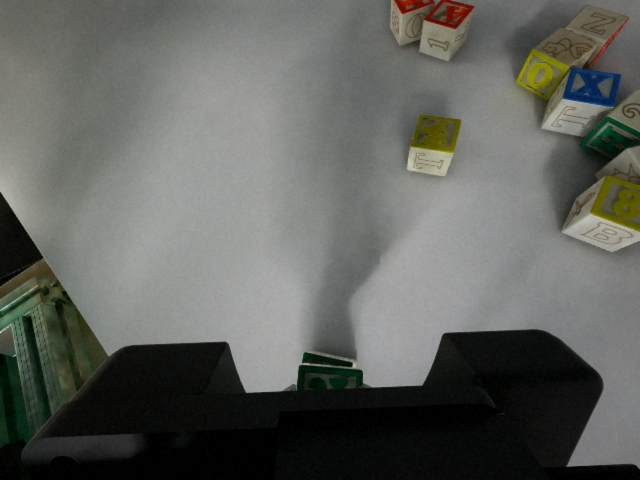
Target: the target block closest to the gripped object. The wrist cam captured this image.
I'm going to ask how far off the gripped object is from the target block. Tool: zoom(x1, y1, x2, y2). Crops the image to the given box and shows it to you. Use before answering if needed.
zoom(250, 310, 420, 480)
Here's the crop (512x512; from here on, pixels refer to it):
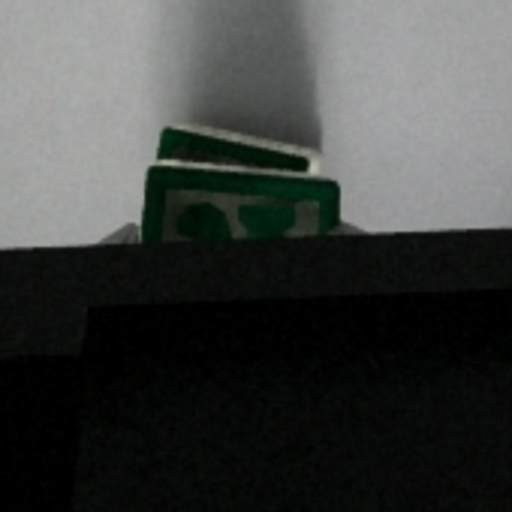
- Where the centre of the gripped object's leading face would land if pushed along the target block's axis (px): x=236, y=252
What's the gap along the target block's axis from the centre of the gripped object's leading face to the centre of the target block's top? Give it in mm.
Can't tell exactly from nearly end-on: roughly 0 to 18 mm. A look from the side would settle it.
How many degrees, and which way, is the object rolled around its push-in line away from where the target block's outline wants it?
6° counterclockwise.
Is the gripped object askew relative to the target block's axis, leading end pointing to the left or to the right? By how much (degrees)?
11 deg left
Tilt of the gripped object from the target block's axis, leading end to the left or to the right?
Left
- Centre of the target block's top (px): x=220, y=225
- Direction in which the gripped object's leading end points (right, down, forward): [0.00, 0.37, 0.93]
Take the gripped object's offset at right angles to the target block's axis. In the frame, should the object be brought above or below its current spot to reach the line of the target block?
Above
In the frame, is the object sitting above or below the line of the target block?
Below
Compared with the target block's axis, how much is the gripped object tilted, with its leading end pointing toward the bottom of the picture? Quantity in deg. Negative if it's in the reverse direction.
1
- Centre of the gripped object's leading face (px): x=231, y=256
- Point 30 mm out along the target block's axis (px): x=186, y=246
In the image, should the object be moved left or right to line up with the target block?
Left
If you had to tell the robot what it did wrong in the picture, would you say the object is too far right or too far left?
I'd say it's too far right.
